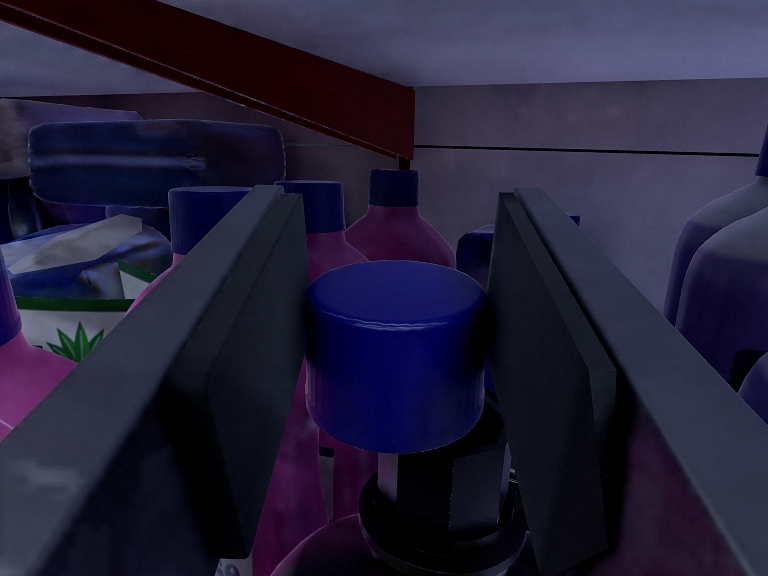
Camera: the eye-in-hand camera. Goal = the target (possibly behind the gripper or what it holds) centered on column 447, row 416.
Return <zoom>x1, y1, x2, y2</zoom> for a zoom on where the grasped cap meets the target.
<zoom>240, 166, 650, 576</zoom>
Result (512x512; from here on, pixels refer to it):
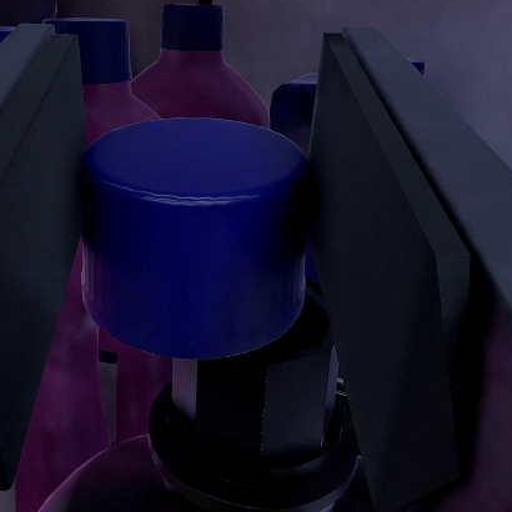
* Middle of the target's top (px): (259,313)
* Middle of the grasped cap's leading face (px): (192,286)
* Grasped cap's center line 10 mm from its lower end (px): (193,217)
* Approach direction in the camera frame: [-0.02, 0.96, 0.28]
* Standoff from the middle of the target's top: 5.5 mm
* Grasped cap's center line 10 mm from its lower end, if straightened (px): (195,214)
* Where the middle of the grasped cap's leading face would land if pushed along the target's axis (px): (191,323)
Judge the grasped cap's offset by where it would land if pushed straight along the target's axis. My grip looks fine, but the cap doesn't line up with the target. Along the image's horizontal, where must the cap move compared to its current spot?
To the right of it.
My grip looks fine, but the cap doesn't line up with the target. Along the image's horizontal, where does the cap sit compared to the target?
To the left of it.
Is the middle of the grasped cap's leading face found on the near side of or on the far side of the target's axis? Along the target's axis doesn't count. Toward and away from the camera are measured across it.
Near side
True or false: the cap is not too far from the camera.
True
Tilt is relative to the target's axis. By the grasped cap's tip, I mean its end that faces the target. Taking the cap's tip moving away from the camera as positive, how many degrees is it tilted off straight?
6°
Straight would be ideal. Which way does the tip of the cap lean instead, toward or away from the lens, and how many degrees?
Away from the lens, 6°
